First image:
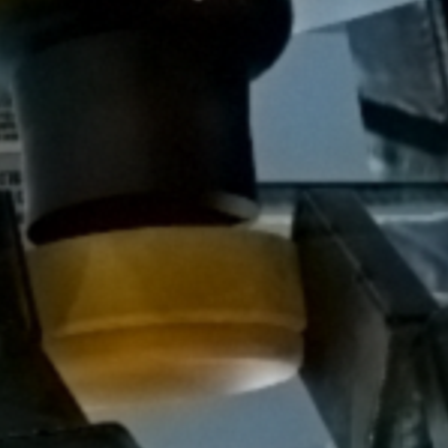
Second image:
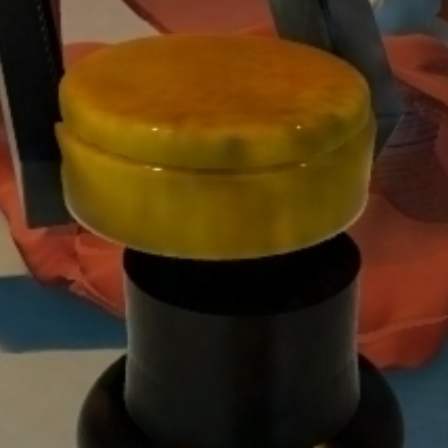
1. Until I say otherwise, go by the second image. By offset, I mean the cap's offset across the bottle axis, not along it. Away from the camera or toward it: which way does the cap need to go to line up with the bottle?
toward

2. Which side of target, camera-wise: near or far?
Far.

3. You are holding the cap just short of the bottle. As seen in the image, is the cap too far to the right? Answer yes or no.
No

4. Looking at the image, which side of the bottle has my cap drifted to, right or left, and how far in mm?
Left, 3.1 mm

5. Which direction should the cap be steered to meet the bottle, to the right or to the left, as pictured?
It should be steered to the right.
